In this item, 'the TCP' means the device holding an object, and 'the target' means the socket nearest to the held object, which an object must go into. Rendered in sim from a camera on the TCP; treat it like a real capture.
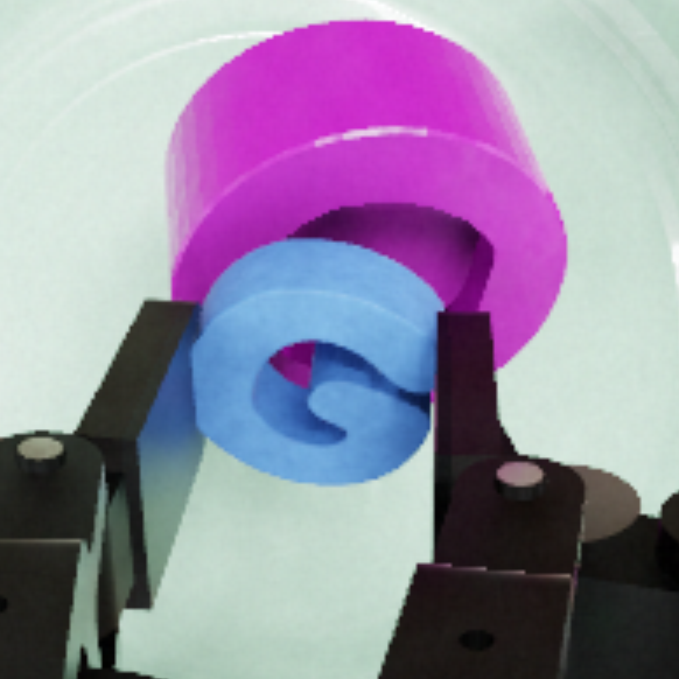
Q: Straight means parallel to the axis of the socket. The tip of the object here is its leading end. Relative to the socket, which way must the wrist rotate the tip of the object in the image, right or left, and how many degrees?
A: Left, 10 degrees
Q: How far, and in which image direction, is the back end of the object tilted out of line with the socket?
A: 10° to the left
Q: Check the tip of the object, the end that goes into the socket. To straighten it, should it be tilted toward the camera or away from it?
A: Toward the camera
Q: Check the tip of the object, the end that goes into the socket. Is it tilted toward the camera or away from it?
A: Away from it
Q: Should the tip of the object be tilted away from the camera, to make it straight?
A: No
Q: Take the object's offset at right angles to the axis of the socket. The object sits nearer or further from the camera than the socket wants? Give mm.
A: Nearer, 1.4 mm.
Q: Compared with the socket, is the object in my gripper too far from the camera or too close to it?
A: It's too close to the camera.
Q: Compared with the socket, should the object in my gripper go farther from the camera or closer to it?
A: It should go farther from the camera.
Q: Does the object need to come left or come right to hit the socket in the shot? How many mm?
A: Right, 8.0 mm
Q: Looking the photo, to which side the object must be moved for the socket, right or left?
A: Right
